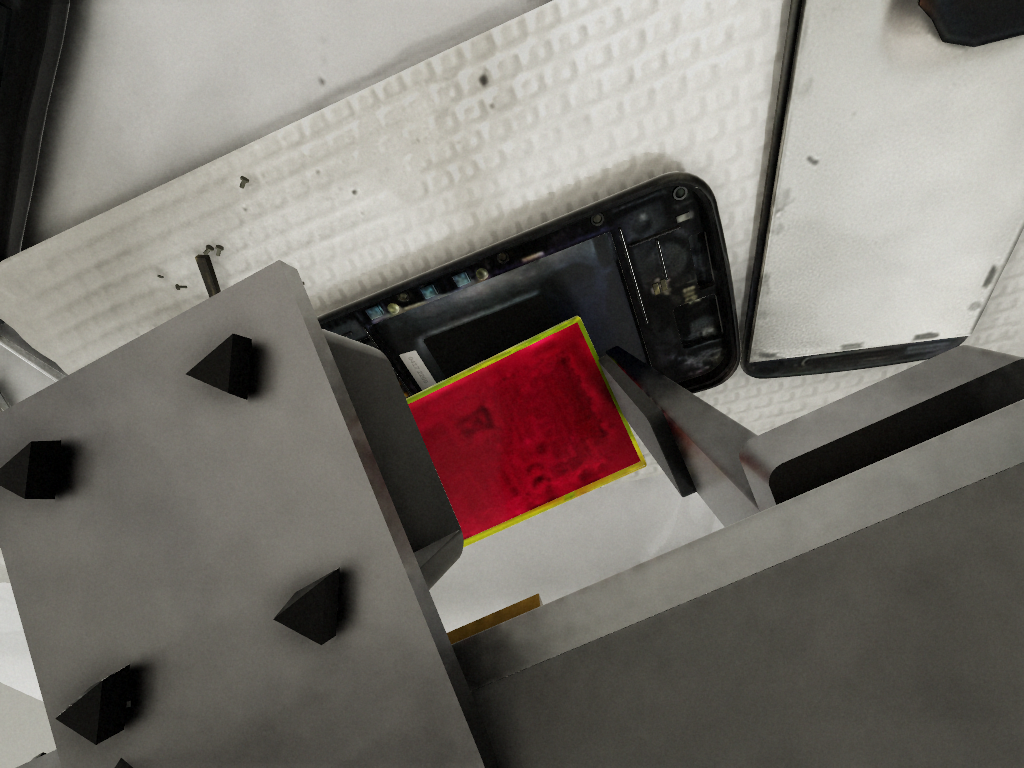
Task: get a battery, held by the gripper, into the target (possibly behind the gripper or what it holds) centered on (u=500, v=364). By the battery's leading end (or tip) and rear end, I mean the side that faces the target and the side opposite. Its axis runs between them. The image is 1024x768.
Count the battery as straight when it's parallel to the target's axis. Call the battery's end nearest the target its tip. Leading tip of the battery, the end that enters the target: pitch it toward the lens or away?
Toward the lens
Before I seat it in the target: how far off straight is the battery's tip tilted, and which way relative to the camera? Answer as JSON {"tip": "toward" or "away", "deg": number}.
{"tip": "away", "deg": 23}
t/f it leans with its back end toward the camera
true
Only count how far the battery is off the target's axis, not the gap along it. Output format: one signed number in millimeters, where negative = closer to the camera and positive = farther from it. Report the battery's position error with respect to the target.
14.6
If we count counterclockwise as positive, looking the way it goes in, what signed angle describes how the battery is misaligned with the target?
3°
